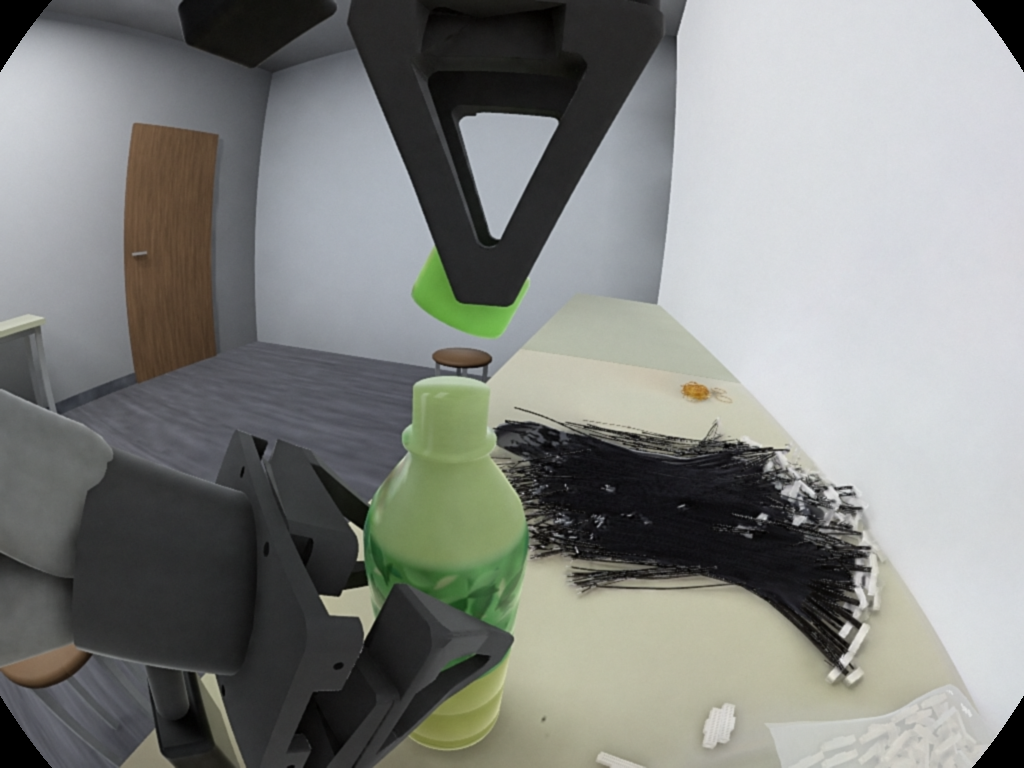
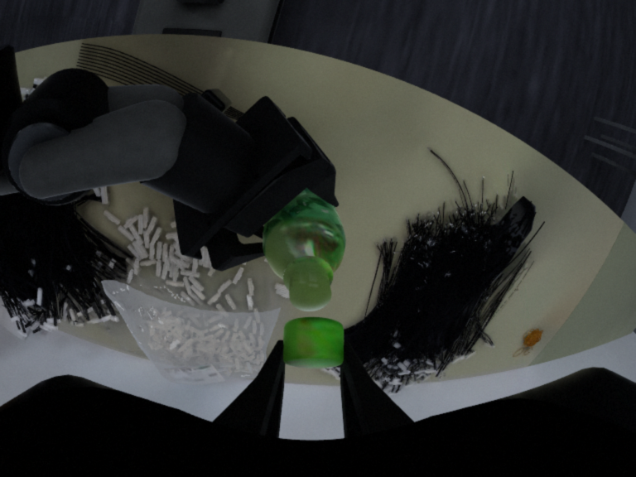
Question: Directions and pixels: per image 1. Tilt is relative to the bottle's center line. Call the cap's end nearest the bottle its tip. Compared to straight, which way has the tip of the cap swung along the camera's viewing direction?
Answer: Away from the camera

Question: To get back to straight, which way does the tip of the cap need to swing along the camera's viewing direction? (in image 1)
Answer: Toward the camera

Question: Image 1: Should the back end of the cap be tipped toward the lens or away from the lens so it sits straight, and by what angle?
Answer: Away from the lens, 8°

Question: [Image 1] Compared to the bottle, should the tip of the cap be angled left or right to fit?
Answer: Right.

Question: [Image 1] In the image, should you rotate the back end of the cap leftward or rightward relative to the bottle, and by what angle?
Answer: Leftward, 22°

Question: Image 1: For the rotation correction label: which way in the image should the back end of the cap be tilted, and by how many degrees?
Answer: Left, 22°
